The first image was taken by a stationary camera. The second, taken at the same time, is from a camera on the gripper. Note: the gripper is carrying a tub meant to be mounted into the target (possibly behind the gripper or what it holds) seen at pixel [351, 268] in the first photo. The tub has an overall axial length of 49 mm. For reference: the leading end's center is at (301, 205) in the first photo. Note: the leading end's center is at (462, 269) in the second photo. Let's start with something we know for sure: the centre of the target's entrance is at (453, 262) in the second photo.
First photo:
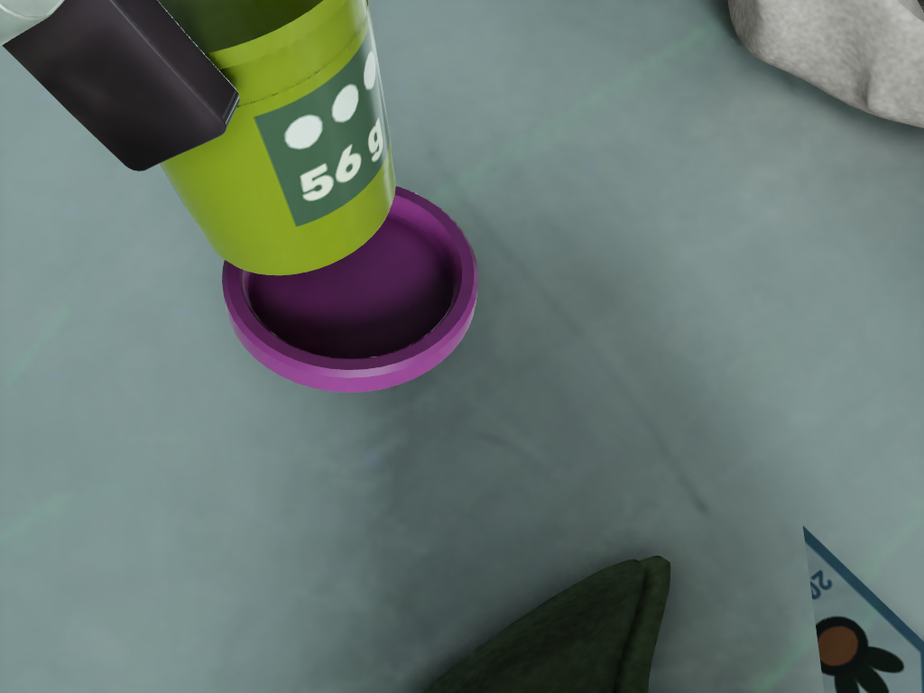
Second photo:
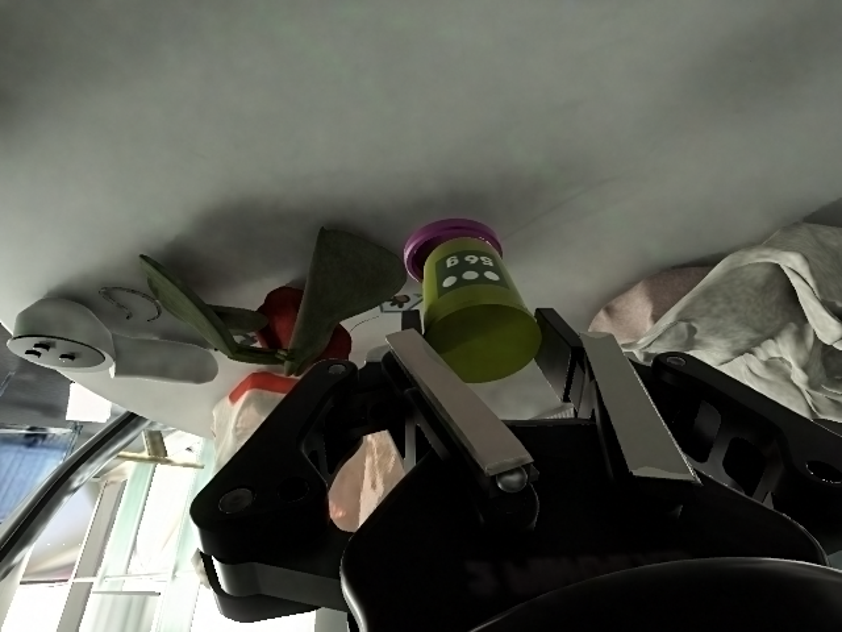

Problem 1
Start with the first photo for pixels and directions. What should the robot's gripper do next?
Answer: Swing the tub's tail end 13° right and 5° towards the camera, pivoting on its leading end. Shift the tub 9.1 mm right and 5.7 mm towards the camera. Then push it straight in.
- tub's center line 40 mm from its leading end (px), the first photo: (230, 24)
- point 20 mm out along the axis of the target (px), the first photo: (350, 198)
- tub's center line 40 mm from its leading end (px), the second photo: (473, 330)
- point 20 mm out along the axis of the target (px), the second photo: (456, 294)
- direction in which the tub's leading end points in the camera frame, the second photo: [-0.04, -0.70, 0.71]
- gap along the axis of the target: 12.4 mm
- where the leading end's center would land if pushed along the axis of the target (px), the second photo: (460, 248)
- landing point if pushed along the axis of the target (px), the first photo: (304, 247)

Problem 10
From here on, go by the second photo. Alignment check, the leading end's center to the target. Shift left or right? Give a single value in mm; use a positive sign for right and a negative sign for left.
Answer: -4.0

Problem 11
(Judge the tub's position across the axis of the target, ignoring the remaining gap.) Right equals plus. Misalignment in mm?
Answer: 4.0 mm
